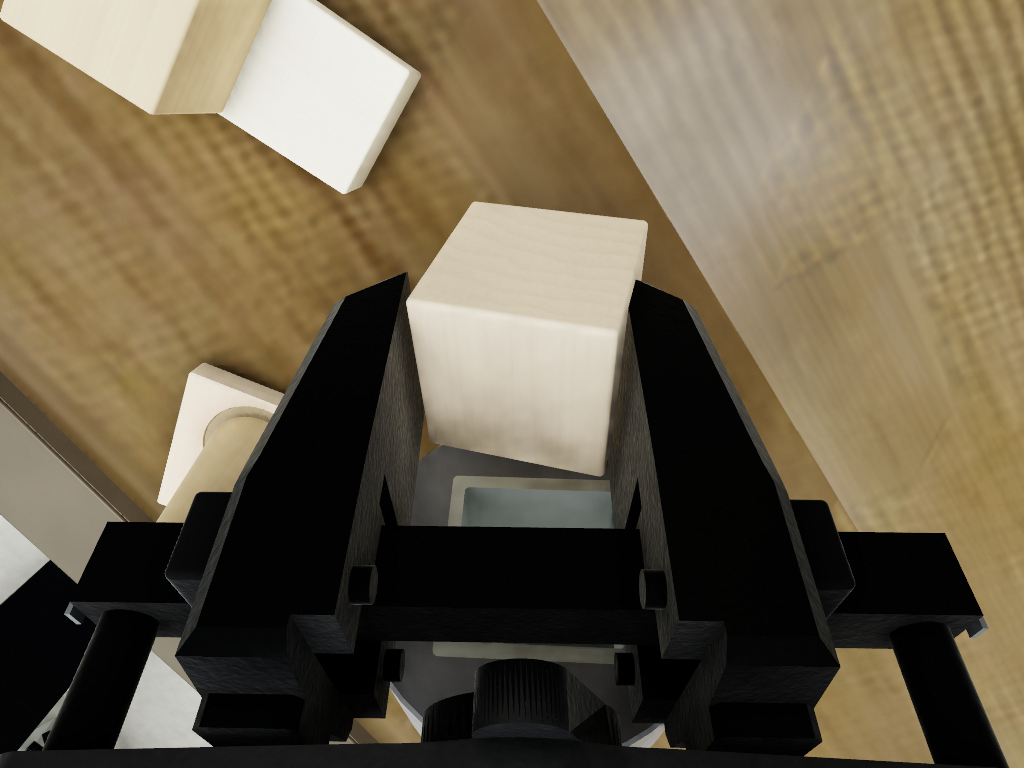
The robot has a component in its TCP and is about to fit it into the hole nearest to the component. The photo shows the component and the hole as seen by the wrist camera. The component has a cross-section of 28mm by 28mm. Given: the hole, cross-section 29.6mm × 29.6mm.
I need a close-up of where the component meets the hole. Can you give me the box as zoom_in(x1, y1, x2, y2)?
zoom_in(220, 158, 830, 768)
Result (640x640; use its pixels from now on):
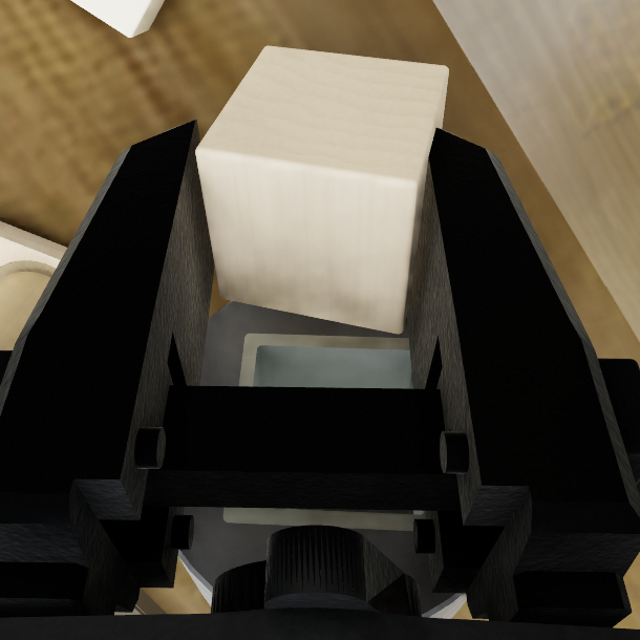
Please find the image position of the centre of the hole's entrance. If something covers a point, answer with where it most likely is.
(334, 423)
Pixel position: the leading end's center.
(331, 253)
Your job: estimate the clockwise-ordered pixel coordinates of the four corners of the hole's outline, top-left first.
(257, 345), (416, 350), (425, 514), (239, 506)
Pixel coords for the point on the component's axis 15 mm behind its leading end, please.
(331, 180)
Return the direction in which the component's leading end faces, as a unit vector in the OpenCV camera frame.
[0.03, 0.73, 0.68]
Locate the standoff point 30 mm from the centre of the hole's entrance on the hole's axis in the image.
(335, 333)
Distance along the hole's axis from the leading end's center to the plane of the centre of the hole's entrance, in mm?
25.2 mm
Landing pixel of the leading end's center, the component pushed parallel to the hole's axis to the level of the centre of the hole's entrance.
(331, 334)
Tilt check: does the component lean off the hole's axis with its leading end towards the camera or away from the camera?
towards
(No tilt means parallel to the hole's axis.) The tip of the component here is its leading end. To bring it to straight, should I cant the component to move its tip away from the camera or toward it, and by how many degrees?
Tip away from the camera, 8°
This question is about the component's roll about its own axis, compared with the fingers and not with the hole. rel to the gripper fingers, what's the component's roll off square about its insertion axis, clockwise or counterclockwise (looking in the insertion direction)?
clockwise
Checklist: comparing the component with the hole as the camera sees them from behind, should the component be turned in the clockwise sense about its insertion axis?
No
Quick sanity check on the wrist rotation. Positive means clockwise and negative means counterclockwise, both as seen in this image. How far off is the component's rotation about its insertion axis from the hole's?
13°
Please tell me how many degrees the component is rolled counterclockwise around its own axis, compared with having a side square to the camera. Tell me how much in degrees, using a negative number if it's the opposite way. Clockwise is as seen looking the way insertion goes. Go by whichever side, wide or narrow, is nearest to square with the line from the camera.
-15
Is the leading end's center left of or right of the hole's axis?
left
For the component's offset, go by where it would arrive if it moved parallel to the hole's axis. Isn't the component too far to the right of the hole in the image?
No
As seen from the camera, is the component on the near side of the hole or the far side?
far
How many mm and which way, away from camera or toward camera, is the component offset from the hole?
17.7 mm away from the camera.
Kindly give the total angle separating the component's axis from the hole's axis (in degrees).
8
